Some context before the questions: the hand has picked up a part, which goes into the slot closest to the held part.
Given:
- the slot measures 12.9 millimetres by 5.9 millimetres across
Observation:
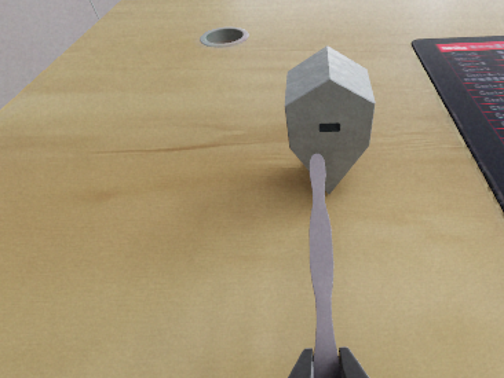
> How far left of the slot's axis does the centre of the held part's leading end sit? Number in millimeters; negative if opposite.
8.0
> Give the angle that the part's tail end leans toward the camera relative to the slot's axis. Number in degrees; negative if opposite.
-1
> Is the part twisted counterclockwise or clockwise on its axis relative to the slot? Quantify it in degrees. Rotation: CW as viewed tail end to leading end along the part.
Hard to tell from this view: somewhere between 13° clockwise and 14° counterclockwise. I'd look again from closer, or from another side.
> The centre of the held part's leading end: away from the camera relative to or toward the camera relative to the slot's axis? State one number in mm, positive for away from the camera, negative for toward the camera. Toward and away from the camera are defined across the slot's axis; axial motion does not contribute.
-4.4
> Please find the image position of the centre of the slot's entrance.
(329, 127)
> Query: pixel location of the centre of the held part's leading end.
(316, 153)
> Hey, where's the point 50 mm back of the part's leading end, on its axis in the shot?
(320, 231)
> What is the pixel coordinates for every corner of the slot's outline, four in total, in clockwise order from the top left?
(318, 123), (340, 122), (340, 131), (318, 132)
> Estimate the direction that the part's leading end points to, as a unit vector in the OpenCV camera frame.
[-0.04, -0.80, 0.60]
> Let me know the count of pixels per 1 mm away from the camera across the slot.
1.5
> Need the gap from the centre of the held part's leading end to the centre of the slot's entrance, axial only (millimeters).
28.8 mm
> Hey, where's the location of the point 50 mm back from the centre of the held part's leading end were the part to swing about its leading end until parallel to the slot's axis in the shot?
(318, 230)
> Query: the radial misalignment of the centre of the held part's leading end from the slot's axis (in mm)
9.1 mm
